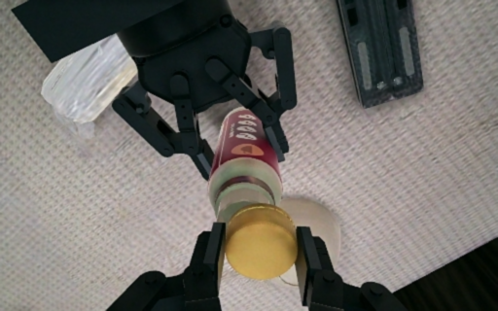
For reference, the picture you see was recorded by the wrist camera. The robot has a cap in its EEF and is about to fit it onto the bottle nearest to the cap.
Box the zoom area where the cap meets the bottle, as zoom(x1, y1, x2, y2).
zoom(180, 130, 320, 270)
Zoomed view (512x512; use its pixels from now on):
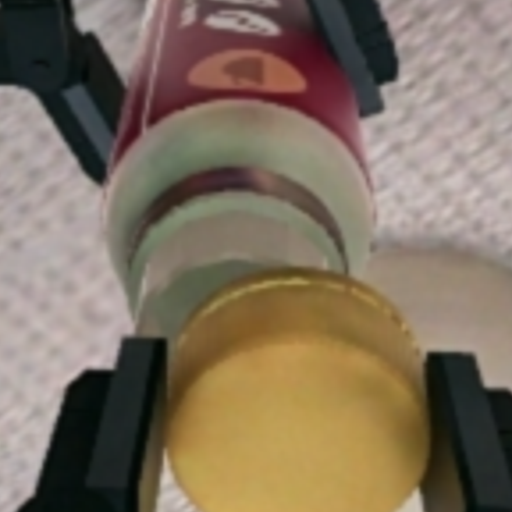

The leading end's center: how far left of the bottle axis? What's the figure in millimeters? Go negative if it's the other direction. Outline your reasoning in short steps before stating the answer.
Leading end at (296, 372), bottle at (236, 341)
Gap along the axis ≈ 8.5 mm
Pushed straight on, it lands at (294, 340)
Its miss has a component of 58.6 px right
Scale that way ≈ 6.07 px/mm
Offset = 58.6 / 6.07 = 9.7 mm
Answer: -9.7

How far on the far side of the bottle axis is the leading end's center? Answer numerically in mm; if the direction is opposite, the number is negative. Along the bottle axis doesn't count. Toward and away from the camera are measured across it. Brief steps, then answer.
Leading end at (296, 372), bottle at (236, 341)
Gap along the axis ≈ 8.5 mm
Pushed straight on, it lands at (294, 340)
Its miss has a component of 0.0 px toward the camera
Scale that way ≈ 4.98 px/mm
Offset = 0.0 / 4.98 = 0.0 mm
Answer: 0.0

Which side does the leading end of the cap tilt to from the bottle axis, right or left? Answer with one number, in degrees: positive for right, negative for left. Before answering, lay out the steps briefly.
Leading end at (296, 372)
10 mm back along its center line: (297, 414)
If it were straight, that would be at (298, 414)
The difference has a component of 1.7 px left
At about 6.63 px/mm, that's 1.7 / 6.63 = 0.3 mm
Its back end leans asin(0.3 / 10) = 2° that way, so its leading end points right
Answer: +2

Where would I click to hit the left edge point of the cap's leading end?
(171, 372)

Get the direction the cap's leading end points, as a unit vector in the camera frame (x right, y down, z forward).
[0.03, -0.42, 0.91]
